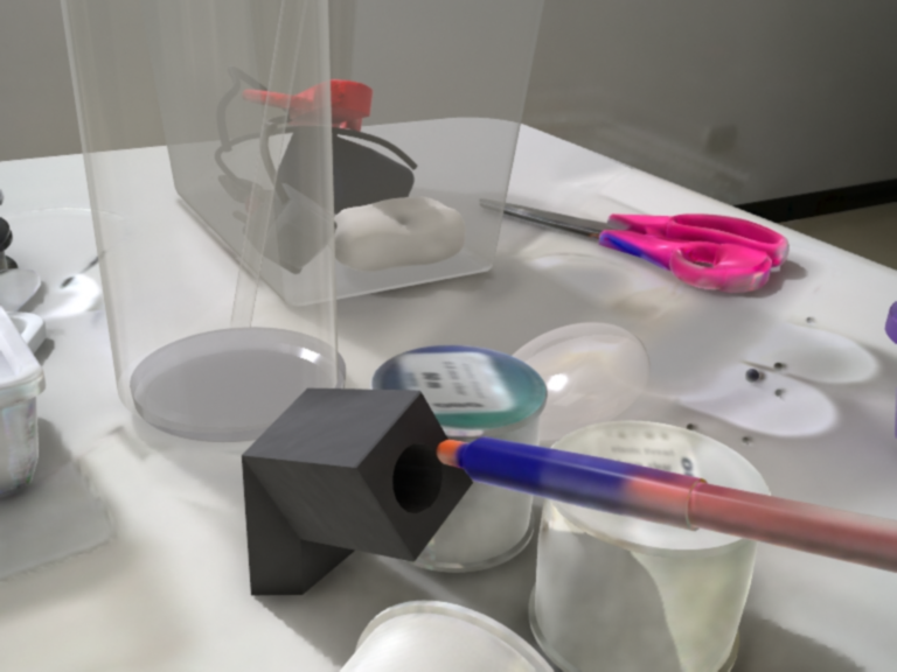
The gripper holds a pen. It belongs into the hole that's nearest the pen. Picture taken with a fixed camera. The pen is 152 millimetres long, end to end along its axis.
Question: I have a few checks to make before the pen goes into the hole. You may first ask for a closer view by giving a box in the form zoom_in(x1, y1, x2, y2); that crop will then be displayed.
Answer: zoom_in(320, 340, 550, 570)
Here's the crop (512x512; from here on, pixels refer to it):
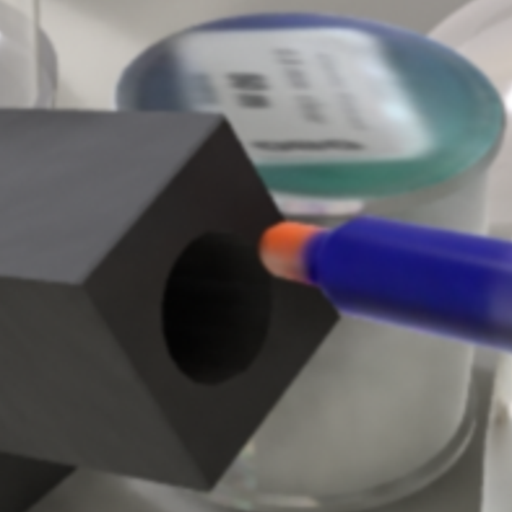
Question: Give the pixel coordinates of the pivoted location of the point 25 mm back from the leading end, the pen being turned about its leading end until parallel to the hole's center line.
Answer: (466, 262)
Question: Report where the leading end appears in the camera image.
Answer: (272, 246)
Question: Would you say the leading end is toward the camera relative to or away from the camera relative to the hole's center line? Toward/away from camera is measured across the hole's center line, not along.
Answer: away
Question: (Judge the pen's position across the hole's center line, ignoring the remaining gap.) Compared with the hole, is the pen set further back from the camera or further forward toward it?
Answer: Further back
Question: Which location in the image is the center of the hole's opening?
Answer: (218, 307)
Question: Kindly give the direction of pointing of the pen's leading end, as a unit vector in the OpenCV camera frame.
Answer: [-0.73, -0.07, 0.68]
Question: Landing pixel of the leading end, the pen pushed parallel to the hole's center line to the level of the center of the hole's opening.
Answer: (251, 244)
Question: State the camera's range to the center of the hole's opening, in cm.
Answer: 21.1 cm
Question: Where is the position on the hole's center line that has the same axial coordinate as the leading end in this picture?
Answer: (239, 309)
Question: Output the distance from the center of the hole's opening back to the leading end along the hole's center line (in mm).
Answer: 3.0 mm
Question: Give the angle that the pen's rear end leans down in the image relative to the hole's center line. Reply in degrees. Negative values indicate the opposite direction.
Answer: 5
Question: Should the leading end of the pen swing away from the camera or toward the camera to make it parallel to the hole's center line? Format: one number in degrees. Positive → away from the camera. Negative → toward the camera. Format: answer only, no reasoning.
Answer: 1
